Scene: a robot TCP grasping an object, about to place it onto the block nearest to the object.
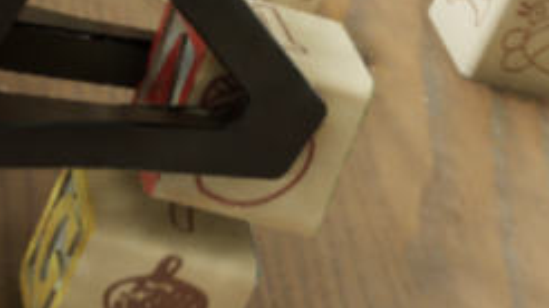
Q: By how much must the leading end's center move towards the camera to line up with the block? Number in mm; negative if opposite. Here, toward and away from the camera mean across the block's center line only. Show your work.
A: Leading end at (216, 184), block at (168, 201)
Gap along the axis ≈ 4.1 mm
Pushed straight on, it lands at (207, 203)
Its miss has a component of 14.4 px further from the camera
Scale that way ≈ 2.73 px/mm
Offset = 14.4 / 2.73 = 5.3 mm
Answer: 5.3
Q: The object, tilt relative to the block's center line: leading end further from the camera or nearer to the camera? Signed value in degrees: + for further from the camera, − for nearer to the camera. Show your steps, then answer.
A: If it were straight, the object would be seen about 63° from end-on
It's seen about 69° from end-on
Its back end leans 69 - 63 = 6° further from the camera, so its leading end points nearer to the camera
Answer: -6
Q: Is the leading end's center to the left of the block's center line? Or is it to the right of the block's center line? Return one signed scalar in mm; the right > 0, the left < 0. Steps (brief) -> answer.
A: Leading end at (216, 184), block at (168, 201)
Gap along the axis ≈ 4.1 mm
Pushed straight on, it lands at (207, 203)
Its miss has a component of 36.2 px to the right
Scale that way ≈ 5.86 px/mm
Offset = 36.2 / 5.86 = 6.2 mm
Answer: 6.2
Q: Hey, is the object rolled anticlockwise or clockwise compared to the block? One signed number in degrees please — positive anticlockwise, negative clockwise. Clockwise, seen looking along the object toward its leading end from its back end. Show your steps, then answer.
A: Across its leading end, its midline runs from (133, 163) to (297, 205)
Matched to the block, that would run from (133, 163) to (297, 205)
So it's rolled about 0°
Answer: 0
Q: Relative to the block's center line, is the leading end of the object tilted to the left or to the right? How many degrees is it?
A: 3° right
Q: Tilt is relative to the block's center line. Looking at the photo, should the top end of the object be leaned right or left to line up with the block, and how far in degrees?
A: Right, 3°
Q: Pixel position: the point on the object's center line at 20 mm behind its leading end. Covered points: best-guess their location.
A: (256, 81)
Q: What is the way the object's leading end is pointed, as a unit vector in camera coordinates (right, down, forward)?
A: [-0.36, 0.85, 0.37]
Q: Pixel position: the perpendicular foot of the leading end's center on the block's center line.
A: (177, 182)
